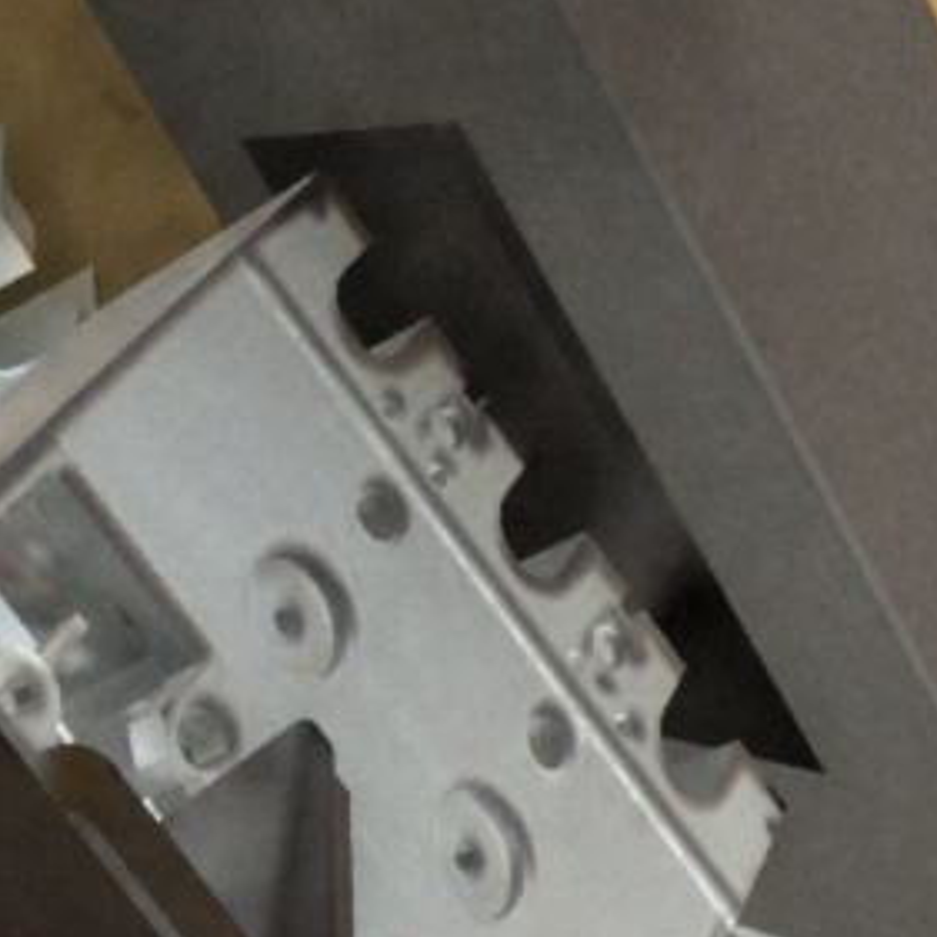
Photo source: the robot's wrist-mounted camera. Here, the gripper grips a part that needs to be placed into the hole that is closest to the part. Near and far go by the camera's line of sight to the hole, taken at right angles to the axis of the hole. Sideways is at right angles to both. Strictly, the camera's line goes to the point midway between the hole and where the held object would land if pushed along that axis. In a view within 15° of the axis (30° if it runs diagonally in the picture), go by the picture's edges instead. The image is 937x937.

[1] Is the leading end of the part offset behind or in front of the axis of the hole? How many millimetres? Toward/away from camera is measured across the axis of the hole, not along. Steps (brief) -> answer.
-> Leading end at x=434, y=553, hole at x=530, y=454
Gap along the axis ≈ 15.1 mm
Pushed straight in, it lands at x=532, y=454
Its miss has a component of 1.2 px toward the viewer
Scale that way ≈ 4.65 px/mm
Offset = 1.2 / 4.65 = 0.3 mm
Final answer: in front, 0.3 mm

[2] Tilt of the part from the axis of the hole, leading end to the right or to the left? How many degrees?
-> left, 5 deg

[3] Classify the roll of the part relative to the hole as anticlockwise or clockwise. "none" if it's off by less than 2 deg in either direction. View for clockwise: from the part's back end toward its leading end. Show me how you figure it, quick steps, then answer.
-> Across its leading end, its midline runs from x=204, y=242 to x=656, y=853
Matched to the hole, that would run from x=269, y=213 to x=587, y=869
So it's rolled about 13° anticlockwise
Final answer: anticlockwise

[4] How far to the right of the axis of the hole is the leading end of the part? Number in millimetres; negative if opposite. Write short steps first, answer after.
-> Leading end at x=434, y=553, hole at x=530, y=454
Gap along the axis ≈ 15.1 mm
Pushed straight in, it lands at x=532, y=454
Its miss has a component of 0.8 px to the right
Scale that way ≈ 10.06 px/mm
Offset = 0.8 / 10.06 = 0.1 mm
Final answer: 0.1

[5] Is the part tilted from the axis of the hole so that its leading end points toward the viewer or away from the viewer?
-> away

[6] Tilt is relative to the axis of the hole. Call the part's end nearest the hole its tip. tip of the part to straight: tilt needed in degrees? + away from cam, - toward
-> -24°

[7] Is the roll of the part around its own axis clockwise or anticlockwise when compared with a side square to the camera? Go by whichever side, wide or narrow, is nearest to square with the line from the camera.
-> clockwise

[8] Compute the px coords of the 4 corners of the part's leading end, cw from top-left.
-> x=95, y=311, x=321, y=168, x=786, y=805, x=535, y=897

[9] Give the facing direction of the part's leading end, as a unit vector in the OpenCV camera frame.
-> [0.37, -0.39, 0.84]
